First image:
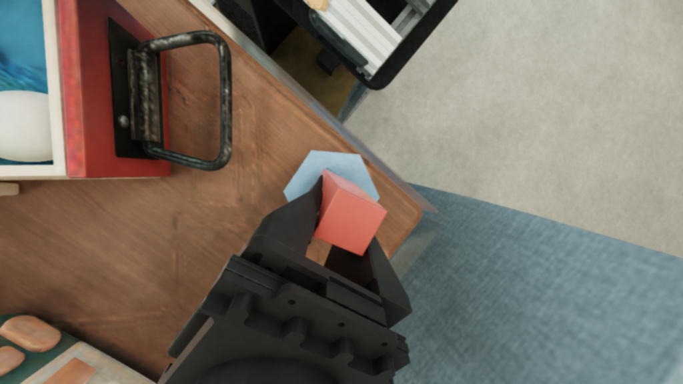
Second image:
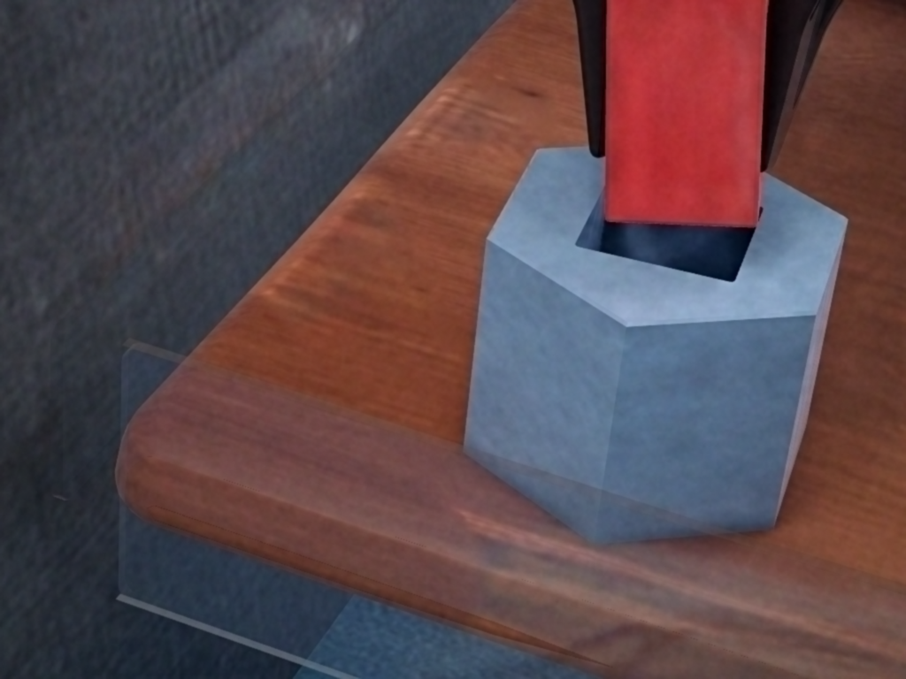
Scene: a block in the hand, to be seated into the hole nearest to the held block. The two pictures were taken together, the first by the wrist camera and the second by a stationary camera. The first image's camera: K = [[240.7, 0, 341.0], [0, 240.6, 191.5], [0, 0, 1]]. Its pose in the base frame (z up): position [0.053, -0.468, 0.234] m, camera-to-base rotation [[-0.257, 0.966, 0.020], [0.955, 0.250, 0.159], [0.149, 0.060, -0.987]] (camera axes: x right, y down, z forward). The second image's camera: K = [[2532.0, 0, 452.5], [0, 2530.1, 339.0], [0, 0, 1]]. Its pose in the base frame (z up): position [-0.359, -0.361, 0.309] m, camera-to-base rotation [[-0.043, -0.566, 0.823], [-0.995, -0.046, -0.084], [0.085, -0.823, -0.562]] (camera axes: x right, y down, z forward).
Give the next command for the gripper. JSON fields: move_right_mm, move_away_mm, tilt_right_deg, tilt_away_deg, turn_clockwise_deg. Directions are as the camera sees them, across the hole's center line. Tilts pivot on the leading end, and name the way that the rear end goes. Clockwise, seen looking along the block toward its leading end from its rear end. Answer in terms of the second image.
{"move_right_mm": -2.0, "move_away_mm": 0.8, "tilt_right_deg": 7, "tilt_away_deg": -9, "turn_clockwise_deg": 8}

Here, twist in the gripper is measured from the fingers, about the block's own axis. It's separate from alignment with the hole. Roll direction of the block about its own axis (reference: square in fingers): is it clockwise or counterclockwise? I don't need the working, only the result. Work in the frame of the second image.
Counterclockwise

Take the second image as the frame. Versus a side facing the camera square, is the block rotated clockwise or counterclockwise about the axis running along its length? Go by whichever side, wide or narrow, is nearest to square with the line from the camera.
Clockwise

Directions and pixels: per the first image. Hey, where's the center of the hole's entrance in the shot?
(333, 194)

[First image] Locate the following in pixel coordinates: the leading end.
(332, 193)

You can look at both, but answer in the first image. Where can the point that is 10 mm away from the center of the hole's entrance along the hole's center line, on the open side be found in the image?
(334, 195)

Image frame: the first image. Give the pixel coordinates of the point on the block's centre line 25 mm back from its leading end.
(338, 203)

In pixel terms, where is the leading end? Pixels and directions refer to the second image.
(685, 199)

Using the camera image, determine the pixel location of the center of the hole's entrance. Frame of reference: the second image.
(670, 226)

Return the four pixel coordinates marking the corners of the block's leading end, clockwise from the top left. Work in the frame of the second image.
(617, 171), (763, 176), (757, 229), (604, 223)

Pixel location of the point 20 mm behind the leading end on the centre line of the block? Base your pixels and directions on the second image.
(687, 101)

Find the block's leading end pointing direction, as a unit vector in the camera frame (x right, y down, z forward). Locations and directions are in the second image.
[0.02, 0.91, 0.42]

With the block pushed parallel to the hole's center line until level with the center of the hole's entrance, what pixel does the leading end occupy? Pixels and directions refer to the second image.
(680, 229)

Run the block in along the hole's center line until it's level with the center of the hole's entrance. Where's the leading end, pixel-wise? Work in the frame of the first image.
(331, 192)
